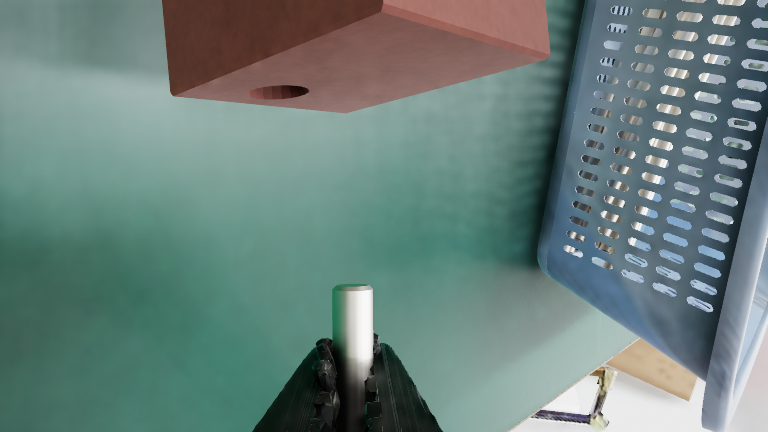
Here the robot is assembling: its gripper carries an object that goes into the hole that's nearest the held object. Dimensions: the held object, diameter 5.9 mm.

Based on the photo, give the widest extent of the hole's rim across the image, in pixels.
62 px

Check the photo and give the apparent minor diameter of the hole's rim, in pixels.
14 px

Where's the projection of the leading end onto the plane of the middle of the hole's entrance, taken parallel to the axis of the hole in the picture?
(334, 91)

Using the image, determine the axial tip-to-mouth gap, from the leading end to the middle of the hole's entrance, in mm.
28.9 mm

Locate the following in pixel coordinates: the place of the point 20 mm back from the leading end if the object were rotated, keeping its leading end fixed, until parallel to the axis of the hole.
(365, 420)

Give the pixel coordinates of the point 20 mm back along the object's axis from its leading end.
(353, 421)

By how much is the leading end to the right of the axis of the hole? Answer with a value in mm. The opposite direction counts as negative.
8.1

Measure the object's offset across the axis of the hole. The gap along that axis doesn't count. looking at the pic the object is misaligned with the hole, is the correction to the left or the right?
to the left

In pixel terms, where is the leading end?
(352, 285)

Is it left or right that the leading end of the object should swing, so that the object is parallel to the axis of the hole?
Left

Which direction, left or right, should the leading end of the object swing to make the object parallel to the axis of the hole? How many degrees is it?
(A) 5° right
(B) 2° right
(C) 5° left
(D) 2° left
C

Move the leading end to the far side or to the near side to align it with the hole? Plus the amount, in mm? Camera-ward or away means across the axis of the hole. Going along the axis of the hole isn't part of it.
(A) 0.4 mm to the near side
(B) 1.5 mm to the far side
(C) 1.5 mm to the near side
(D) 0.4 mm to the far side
C

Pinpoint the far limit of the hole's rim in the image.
(280, 99)
